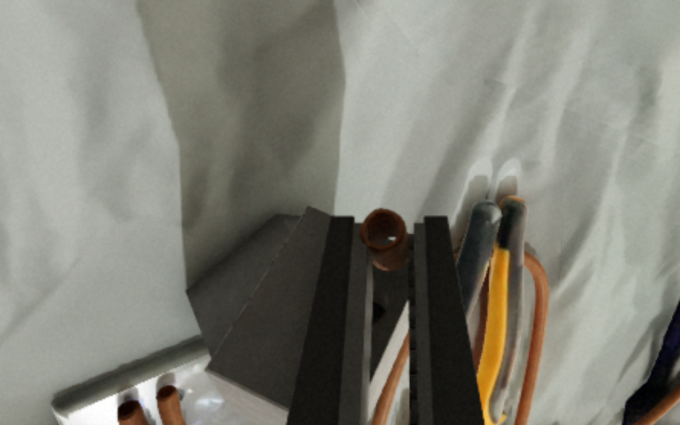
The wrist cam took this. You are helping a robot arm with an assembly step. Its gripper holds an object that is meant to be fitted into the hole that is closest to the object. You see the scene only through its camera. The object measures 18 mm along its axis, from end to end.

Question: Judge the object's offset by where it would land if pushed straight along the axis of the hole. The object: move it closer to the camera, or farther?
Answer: Closer
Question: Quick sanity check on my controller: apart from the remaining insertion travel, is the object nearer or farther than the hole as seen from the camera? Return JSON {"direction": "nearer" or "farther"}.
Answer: {"direction": "farther"}
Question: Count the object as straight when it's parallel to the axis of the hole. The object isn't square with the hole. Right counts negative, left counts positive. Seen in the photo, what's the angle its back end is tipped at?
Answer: 8°
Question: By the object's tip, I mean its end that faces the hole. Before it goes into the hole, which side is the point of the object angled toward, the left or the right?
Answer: It's angled toward the right.
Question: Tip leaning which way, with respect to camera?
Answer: Away from the camera.
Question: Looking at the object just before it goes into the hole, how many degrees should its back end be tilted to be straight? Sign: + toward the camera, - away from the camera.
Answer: -14°
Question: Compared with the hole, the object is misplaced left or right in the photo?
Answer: Right
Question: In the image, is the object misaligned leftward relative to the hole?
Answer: No
